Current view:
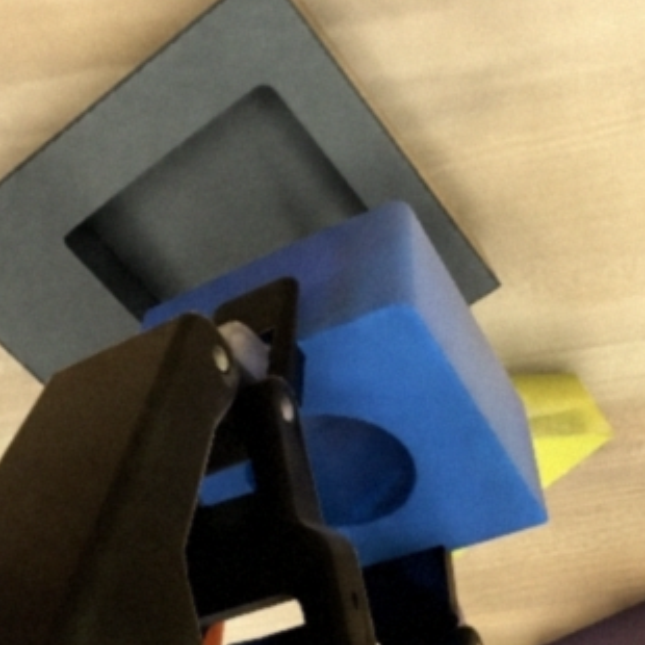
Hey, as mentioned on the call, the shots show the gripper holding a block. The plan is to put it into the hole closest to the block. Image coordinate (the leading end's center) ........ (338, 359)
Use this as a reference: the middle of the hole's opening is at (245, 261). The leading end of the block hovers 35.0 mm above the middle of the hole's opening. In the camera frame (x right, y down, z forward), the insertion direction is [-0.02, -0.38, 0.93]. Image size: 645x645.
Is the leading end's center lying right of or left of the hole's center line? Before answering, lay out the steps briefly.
Leading end at (338, 359), hole at (245, 261)
Gap along the axis ≈ 35.0 mm
Pushed straight in, it lands at (336, 300)
Its miss has a component of 93.6 px right
Scale that way ≈ 3.24 px/mm
Offset = 93.6 / 3.24 = 28.9 mm
So: right

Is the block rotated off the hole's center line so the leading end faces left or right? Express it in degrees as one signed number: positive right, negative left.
2

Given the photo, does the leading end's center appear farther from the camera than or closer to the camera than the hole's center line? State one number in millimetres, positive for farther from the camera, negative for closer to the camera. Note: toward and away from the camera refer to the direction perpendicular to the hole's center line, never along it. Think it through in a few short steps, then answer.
Leading end at (338, 359), hole at (245, 261)
Gap along the axis ≈ 35.0 mm
Pushed straight in, it lands at (336, 300)
Its miss has a component of 29.8 px farther from the camera
Scale that way ≈ 2.93 px/mm
Offset = 29.8 / 2.93 = 10.2 mm
So: 10.2

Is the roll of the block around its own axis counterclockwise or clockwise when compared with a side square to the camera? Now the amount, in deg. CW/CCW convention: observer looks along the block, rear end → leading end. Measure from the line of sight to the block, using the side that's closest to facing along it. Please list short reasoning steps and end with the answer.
Across its leading end, its midline runs from (221, 403) to (470, 308)
Square to the camera, that would run from (197, 349) to (480, 368)
So it's rolled about 32° counterclockwise
So: 32° counterclockwise

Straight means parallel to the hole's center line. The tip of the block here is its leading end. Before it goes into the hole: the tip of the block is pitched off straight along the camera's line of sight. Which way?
Toward the lens

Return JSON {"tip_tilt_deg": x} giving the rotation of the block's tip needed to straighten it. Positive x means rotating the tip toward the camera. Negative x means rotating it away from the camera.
{"tip_tilt_deg": -12}

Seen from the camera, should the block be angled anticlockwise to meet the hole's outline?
Yes

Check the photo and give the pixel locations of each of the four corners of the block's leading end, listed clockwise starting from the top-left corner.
(139, 311), (402, 192), (525, 404), (290, 481)

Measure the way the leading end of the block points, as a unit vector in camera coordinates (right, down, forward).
[0.05, -0.55, 0.83]

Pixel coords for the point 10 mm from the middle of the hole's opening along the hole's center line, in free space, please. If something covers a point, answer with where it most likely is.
(242, 275)

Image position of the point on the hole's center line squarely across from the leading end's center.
(232, 315)
